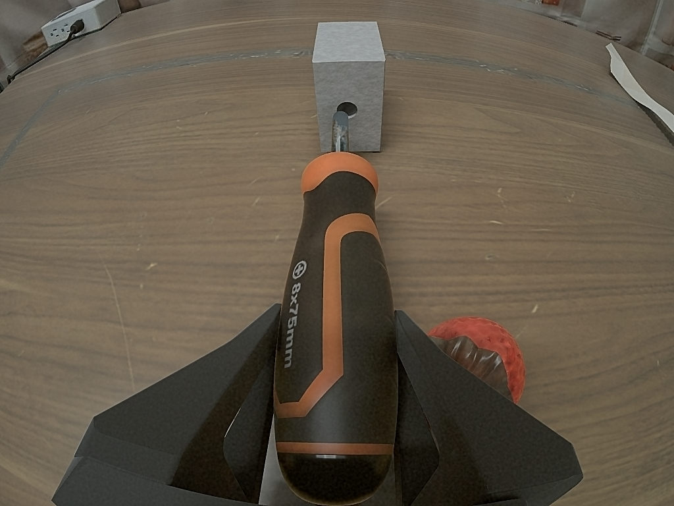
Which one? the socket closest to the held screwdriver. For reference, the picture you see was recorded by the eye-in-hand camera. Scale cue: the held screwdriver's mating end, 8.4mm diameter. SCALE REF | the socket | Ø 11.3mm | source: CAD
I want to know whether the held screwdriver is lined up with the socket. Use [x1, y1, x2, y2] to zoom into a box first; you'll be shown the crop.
[290, 90, 390, 190]
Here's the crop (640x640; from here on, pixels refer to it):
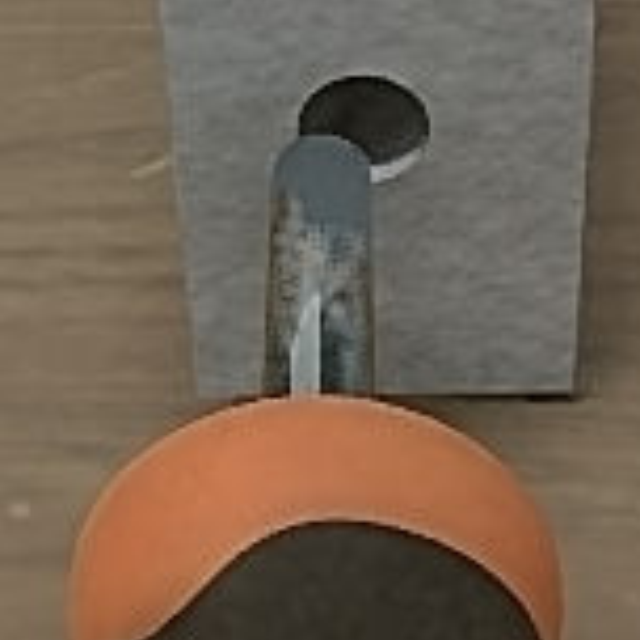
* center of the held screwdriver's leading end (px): (321, 174)
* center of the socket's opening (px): (363, 129)
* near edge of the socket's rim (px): (363, 75)
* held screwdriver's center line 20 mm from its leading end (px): (320, 315)
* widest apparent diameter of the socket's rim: 133 px
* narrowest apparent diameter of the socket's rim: 106 px
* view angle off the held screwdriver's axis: 32.9 degrees
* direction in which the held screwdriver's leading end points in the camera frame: [0.01, -0.82, 0.57]
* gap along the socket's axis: 6.4 mm
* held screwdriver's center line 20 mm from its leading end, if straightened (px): (320, 325)
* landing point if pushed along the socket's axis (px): (322, 131)
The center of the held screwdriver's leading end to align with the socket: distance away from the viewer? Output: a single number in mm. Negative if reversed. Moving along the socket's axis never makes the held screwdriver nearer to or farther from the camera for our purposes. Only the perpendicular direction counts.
-0.2
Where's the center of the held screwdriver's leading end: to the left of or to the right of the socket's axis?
left
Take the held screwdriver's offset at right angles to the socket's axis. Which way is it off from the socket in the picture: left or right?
Left
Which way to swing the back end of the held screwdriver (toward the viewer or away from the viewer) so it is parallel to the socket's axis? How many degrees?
3.1 degrees away
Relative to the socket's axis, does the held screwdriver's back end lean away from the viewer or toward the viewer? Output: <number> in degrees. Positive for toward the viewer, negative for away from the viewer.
3.1
